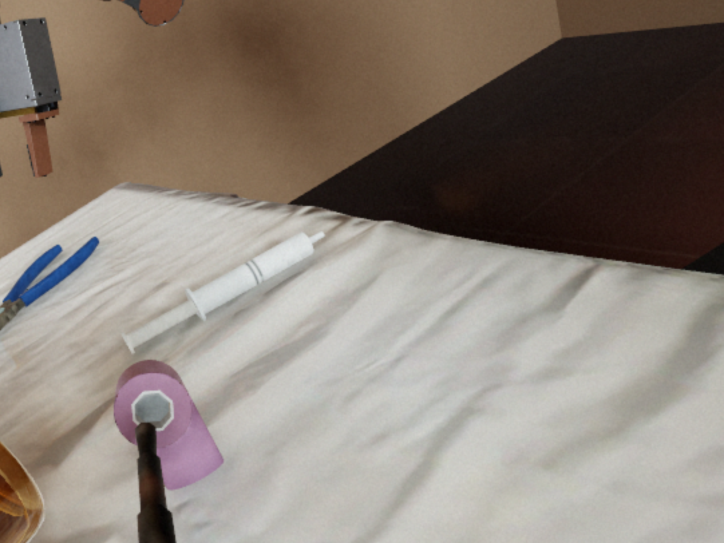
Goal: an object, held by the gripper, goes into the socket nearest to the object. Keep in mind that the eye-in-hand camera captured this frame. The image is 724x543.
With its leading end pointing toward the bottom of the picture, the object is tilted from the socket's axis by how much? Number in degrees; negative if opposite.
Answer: -13
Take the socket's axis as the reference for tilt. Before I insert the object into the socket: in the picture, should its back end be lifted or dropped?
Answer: Lifted
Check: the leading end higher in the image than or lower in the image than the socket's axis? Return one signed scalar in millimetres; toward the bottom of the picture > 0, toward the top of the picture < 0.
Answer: 0
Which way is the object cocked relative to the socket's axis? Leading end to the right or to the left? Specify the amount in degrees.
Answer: left, 1 deg
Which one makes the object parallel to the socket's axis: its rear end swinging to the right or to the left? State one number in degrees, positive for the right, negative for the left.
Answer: -1
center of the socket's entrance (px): (152, 411)
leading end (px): (145, 430)
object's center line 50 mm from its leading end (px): (155, 527)
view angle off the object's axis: 27 deg
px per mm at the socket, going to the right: 2.9
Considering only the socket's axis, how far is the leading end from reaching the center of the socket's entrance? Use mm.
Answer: Can't tell exactly when looking along the axis: probably 13 to 36 mm. A look from the side would help.
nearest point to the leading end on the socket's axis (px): (155, 429)
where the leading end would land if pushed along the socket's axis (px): (143, 412)
